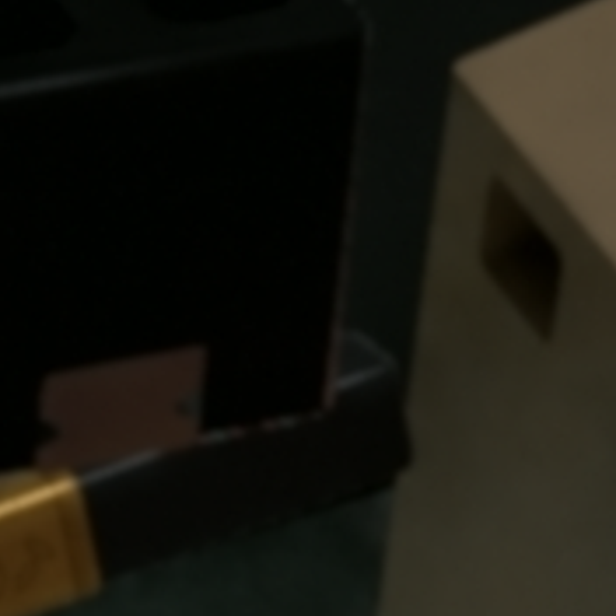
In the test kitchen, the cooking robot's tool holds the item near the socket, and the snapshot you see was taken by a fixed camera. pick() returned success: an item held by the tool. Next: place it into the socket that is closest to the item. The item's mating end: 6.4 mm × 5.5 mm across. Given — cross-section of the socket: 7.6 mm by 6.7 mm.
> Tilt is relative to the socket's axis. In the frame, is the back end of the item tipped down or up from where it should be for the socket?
up
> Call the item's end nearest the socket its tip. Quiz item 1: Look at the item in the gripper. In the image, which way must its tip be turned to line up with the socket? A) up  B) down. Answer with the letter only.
A
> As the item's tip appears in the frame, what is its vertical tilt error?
Tip tilted down
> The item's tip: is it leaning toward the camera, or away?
toward
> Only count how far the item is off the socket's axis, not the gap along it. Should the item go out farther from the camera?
No
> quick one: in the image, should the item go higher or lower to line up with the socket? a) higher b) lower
a
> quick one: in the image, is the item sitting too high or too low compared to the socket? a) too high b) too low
b
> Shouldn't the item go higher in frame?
Yes
